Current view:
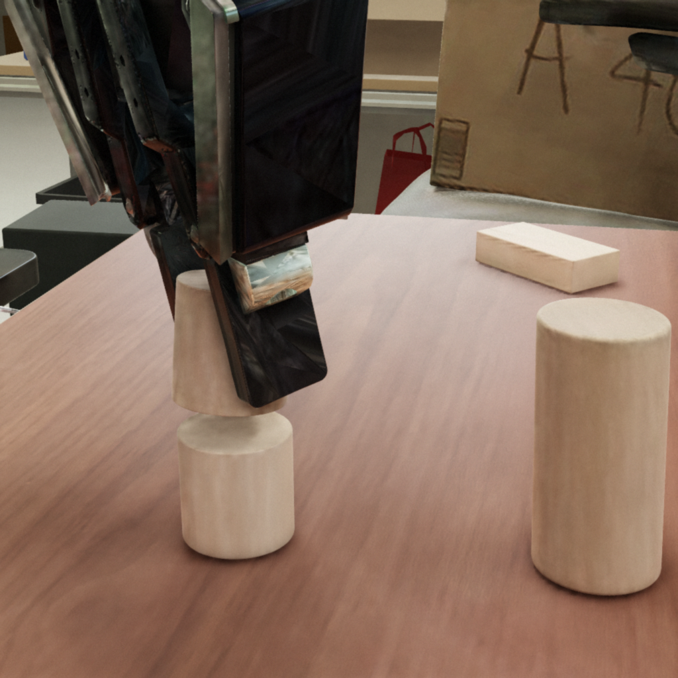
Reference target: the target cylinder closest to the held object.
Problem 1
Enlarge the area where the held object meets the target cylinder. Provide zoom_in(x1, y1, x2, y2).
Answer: zoom_in(120, 300, 380, 560)
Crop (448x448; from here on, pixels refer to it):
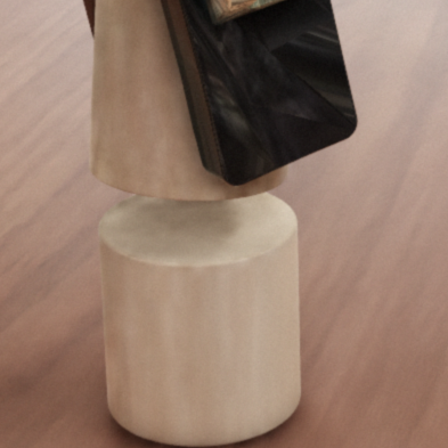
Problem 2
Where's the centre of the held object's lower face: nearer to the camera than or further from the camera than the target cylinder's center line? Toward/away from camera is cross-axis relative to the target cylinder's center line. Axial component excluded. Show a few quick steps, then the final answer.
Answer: Leading end at (188, 169), target cylinder at (198, 220)
Gap along the axis ≈ 8.6 mm
Pushed straight on, it lands at (190, 224)
Its miss has a component of 3.2 px nearer to the camera
Scale that way ≈ 2.85 px/mm
Offset = 3.2 / 2.85 = 1.1 mm
Answer: nearer
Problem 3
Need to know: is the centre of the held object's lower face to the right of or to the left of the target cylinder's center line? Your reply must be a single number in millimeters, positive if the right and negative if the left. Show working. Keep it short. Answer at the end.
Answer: Leading end at (188, 169), target cylinder at (198, 220)
Gap along the axis ≈ 8.6 mm
Pushed straight on, it lands at (190, 224)
Its miss has a component of 7.6 px to the left
Scale that way ≈ 6.93 px/mm
Offset = 7.6 / 6.93 = 1.1 mm
Answer: -1.1
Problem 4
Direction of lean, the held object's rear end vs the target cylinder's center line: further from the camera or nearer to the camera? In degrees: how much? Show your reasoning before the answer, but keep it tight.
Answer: If it were straight, the held object would be seen about 67° from end-on
It's seen about 72° from end-on
Its rear end leans 72 - 67 = 5° further from the camera, so its leading end points nearer to the camera
Answer: 5° further
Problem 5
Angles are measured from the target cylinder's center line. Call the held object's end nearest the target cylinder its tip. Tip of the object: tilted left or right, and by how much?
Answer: Left by 4°
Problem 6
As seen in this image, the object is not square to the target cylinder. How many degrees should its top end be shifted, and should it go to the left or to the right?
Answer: 4 degrees, to the left
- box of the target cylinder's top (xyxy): [98, 181, 297, 264]
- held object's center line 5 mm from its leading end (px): (190, 136)
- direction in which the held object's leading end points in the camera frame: [-0.06, 0.97, 0.25]
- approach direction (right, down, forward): [0.00, 0.94, 0.34]
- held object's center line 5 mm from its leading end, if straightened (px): (187, 137)
